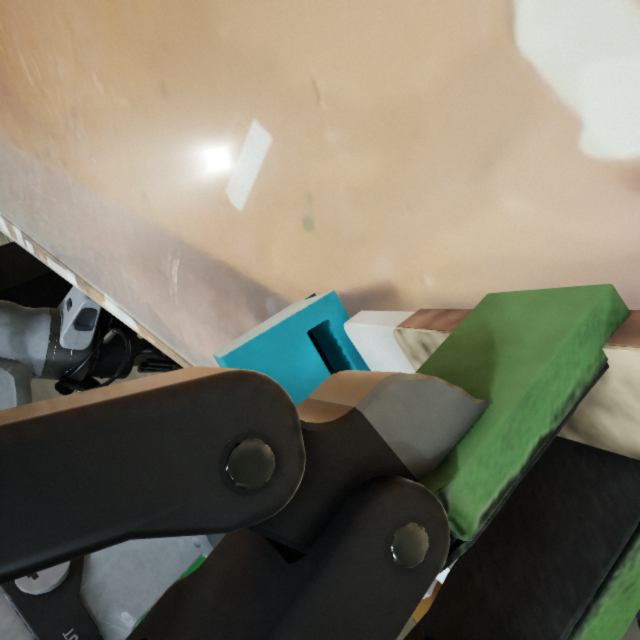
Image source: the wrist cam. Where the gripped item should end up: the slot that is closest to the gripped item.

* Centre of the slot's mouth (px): (334, 355)
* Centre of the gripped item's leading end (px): (366, 344)
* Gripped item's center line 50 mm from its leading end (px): (441, 358)
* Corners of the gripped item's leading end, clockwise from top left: (341, 326), (359, 313), (390, 360), (373, 374)
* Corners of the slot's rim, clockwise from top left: (306, 331), (328, 318), (362, 378), (341, 392)
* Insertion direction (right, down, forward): [-0.26, 0.04, 0.97]
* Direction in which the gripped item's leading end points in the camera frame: [-0.28, -0.02, 0.96]
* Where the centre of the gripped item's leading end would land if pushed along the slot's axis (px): (362, 343)

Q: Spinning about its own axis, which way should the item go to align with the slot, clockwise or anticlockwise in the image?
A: It should go clockwise.

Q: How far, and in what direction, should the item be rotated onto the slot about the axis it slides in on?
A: 5 degrees clockwise

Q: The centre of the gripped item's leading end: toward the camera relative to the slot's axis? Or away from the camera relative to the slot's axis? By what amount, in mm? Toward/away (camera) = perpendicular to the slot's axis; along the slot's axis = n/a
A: Away, 9.7 mm

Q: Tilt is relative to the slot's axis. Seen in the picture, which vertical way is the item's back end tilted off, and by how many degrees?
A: Down, 3°

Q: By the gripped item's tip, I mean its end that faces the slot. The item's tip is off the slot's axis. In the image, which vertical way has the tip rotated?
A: Up

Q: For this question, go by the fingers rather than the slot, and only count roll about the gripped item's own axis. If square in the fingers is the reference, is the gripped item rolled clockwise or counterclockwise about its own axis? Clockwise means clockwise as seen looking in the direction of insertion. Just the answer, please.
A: Clockwise

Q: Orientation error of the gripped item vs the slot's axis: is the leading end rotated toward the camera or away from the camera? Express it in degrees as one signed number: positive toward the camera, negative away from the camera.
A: 2
